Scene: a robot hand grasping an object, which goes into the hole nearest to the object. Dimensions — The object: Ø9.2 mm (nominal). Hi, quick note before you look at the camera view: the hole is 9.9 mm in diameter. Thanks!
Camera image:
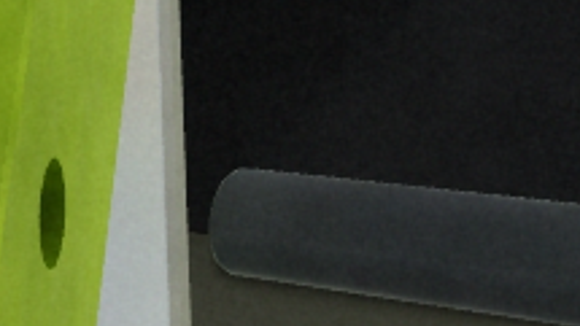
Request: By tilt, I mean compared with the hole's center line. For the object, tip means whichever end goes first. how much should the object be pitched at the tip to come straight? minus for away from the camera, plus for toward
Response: +23°

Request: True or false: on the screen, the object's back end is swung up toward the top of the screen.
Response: False
